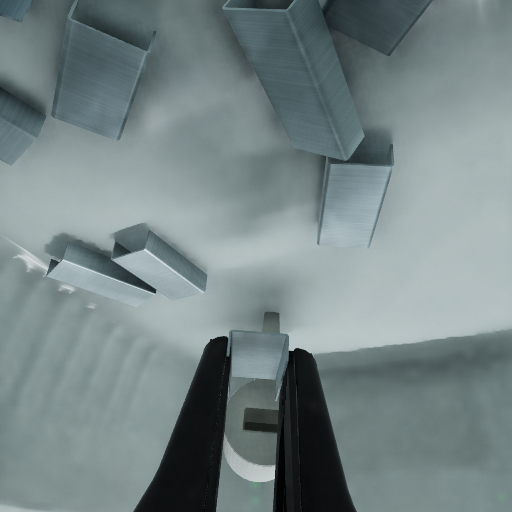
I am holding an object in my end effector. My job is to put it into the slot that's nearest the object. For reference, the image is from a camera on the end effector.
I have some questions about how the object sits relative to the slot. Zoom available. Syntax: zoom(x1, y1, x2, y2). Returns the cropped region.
zoom(180, 290, 330, 440)
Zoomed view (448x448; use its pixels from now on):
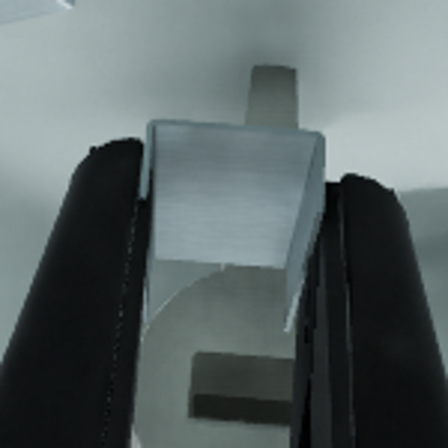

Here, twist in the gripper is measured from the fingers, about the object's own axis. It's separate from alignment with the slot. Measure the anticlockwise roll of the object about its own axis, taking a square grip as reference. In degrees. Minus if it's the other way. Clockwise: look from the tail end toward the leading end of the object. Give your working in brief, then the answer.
Across its leading end, its midline runs from (144, 286) to (291, 297)
Square in the fingers, that would run from (144, 286) to (291, 297)
So it's rolled about 0°
Final answer: 0

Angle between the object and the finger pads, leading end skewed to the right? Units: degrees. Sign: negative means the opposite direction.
0

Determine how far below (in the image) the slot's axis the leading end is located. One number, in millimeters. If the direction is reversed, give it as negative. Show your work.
Leading end at (217, 291), slot at (256, 389)
Gap along the axis ≈ 24.2 mm
Pushed straight in, it lands at (205, 364)
Its miss has a component of 24.4 px toward the top of the picture
Scale that way ≈ 10.06 px/mm
Offset = 24.4 / 10.06 = 2.4 mm
Final answer: -2.4
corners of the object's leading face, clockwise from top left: (147, 252), (292, 263), (289, 332), (140, 320)
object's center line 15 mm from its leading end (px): (225, 233)
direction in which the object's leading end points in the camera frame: [-0.05, 0.53, 0.84]
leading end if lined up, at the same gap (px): (277, 320)
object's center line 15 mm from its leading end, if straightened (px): (227, 234)
